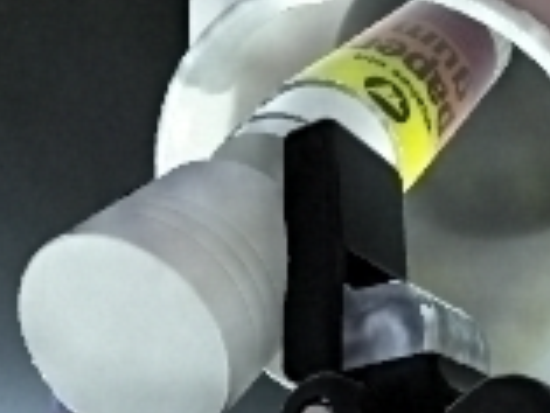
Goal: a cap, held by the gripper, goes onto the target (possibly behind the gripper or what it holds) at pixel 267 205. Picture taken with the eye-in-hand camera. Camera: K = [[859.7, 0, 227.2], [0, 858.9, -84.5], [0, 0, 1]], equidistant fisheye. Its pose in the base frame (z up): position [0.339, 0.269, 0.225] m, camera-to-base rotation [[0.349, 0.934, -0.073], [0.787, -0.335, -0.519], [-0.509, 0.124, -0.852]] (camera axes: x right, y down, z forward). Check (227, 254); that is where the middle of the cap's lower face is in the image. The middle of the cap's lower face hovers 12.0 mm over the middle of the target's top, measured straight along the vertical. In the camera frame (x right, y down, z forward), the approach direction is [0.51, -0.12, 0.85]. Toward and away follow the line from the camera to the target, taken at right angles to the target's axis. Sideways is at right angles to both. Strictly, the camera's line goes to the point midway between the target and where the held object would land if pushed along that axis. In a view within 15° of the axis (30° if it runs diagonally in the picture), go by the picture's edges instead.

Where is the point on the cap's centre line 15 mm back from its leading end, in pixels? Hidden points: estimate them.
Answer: (176, 297)

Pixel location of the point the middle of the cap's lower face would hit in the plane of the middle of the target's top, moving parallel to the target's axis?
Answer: (265, 221)

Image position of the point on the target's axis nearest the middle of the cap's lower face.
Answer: (228, 237)

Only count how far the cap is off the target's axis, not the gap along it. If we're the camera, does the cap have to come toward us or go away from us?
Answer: toward us

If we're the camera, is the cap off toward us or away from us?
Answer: away from us

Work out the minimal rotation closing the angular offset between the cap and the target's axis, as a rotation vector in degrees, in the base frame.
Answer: [6, 2, 0]

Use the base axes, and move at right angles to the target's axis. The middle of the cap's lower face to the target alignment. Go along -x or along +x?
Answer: -x

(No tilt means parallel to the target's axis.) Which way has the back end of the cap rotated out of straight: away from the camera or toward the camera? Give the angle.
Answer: Toward the camera, 6.3°

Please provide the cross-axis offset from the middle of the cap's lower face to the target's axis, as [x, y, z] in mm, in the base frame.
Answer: [-2.7, 1.5, 0.0]

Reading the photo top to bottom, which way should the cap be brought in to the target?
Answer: Toward the top

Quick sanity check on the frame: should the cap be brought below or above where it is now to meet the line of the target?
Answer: Above
